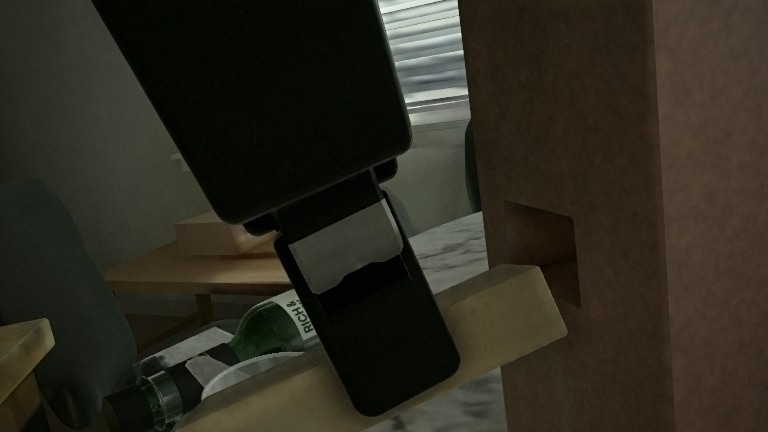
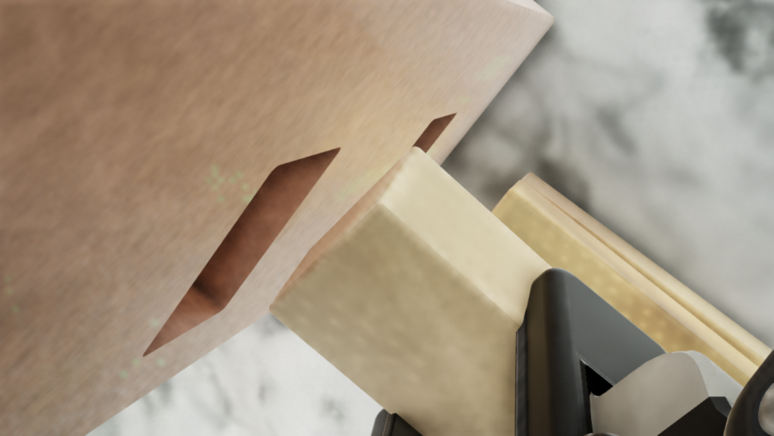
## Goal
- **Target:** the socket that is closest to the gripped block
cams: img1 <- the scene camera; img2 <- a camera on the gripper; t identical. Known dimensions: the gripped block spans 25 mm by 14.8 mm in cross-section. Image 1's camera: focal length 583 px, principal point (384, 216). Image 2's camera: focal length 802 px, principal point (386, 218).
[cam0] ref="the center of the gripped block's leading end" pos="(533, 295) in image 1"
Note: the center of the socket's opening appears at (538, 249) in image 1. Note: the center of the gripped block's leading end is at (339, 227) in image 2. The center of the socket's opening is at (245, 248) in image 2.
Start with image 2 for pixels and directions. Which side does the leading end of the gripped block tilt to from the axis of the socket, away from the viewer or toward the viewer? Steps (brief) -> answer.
If it were straight, the gripped block would be seen about 81° from end-on
It's seen about 95° from end-on
Its back end leans 95 - 81 = 14° away from the viewer, so its leading end points toward the viewer
=> toward
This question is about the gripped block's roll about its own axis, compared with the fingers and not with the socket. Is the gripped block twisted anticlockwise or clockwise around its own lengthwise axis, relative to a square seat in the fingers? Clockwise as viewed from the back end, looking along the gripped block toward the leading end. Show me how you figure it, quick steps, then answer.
Across its leading end, its midline runs from (287, 278) to (398, 168)
Square in the fingers, that would run from (280, 288) to (403, 159)
So it's rolled about 12° anticlockwise
=> anticlockwise
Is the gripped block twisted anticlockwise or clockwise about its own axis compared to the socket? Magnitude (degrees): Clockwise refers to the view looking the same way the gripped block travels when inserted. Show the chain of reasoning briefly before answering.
Across its leading end, its midline runs from (287, 278) to (398, 168)
Matched to the socket, that would run from (279, 291) to (404, 158)
So it's rolled about 15° anticlockwise
=> anticlockwise, 15°
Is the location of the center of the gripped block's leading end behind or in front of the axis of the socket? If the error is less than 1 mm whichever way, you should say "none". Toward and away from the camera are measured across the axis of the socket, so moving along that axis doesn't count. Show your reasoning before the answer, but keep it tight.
Image 2: leading end at (339, 227), socket at (245, 248)
Image 1: leading end at (533, 295), socket at (538, 249)
Let g be the gap along the axis, d the offset away from image 2's camera, and s the offset downward in image 2
s ≈ -9.6 mm
In image 2 it looks 6.9 mm out along the axis: 0.97 g + 0.22 d + 0.01 s = 6.9
In image 1 it looks 9.3 mm across the axis (down is positive): 0.71 d - 0.7 s = 9.3
Solving: g = 6.4 mm, d = 3.6 mm
=> behind
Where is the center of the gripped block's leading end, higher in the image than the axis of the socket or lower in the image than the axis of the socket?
higher
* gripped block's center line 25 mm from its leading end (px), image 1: (427, 343)
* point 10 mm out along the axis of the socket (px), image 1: (499, 258)
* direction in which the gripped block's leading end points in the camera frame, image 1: [0.91, -0.39, 0.10]
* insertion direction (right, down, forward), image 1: [0.95, -0.19, 0.25]
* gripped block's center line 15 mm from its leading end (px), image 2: (426, 303)
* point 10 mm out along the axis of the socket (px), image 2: (306, 303)
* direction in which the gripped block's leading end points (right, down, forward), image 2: [-0.74, -0.66, -0.13]
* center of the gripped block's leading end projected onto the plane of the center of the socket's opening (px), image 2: (302, 195)
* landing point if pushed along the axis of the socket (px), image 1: (559, 288)
